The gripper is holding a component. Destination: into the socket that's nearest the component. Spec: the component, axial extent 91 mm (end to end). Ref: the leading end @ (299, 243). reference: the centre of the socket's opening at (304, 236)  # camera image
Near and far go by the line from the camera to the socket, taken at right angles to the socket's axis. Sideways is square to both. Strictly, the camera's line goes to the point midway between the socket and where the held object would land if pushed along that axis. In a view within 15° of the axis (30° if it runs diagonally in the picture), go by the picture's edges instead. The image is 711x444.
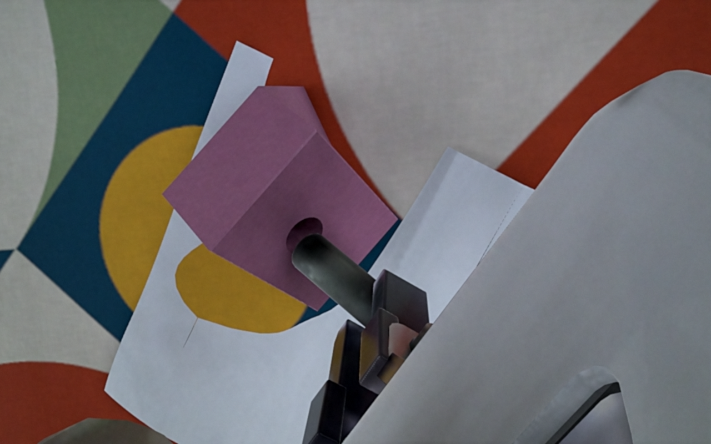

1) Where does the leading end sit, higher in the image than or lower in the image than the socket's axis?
Lower
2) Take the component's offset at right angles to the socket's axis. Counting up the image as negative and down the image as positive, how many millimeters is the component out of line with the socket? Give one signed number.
+3.3 mm
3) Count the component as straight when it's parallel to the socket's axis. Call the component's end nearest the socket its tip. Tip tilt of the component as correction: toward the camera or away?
As correction, the tip should be tilted 20.3° away from the camera.
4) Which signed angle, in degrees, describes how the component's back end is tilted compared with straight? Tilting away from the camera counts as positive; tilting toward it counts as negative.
+20.3°
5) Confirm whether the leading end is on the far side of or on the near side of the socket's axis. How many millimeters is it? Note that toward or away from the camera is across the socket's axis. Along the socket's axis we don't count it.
Near side, 0.3 mm
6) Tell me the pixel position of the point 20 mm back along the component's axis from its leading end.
(339, 277)
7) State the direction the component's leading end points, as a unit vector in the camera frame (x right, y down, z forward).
[-0.75, -0.60, 0.27]
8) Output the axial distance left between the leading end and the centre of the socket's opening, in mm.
1.0 mm
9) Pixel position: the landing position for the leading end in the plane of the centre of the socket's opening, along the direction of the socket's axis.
(298, 242)
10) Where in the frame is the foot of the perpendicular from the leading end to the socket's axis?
(306, 237)
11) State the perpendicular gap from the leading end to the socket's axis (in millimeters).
3.3 mm
